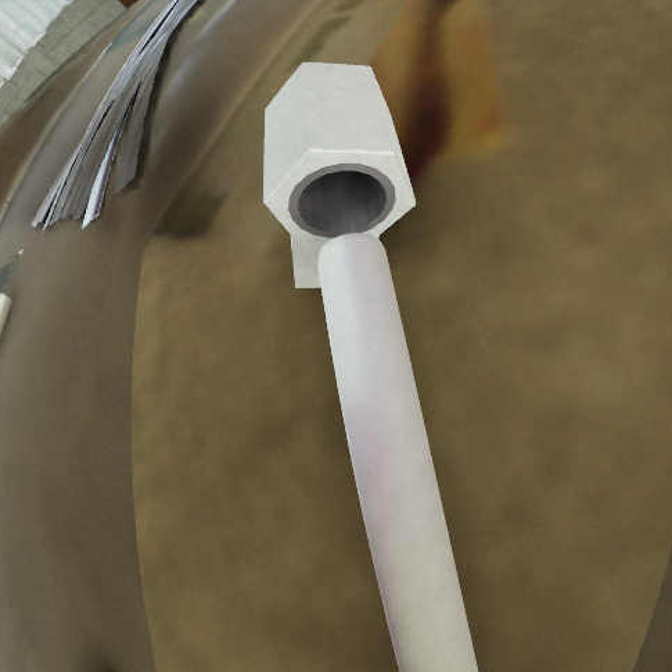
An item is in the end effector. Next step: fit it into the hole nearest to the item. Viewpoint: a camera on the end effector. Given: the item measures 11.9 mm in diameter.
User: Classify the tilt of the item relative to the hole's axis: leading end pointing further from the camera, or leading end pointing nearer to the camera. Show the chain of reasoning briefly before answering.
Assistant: If it were straight, the item would be seen about 53° from end-on
It's seen about 58° from end-on
Its tail end leans 58 - 53 = 5° further from the camera, so its leading end points nearer to the camera
=> nearer
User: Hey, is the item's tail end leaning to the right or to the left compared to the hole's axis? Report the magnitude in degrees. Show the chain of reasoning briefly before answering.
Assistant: Leading end at [349, 247]
50 mm back along its center line: [411, 548]
If it were straight, that would be at [403, 552]
The difference has a component of 8.8 px to the right
At about 7.25 px/mm, that's 8.8 / 7.25 = 1.2 mm
Its tail end leans asin(1.2 / 50) = 1° that way, so its leading end points to the left
=> 1 deg right
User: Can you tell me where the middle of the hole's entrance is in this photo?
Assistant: [342, 203]
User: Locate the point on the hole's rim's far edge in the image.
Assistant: [346, 231]
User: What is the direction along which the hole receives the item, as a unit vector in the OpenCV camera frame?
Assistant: [-0.18, -0.87, 0.46]
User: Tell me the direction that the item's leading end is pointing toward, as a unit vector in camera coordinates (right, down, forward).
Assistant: [-0.21, -0.90, 0.37]
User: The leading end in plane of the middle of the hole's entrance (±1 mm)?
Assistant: no
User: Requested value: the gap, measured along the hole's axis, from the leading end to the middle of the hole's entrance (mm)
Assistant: 11.1
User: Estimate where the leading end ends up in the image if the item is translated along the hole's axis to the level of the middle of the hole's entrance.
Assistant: [342, 201]
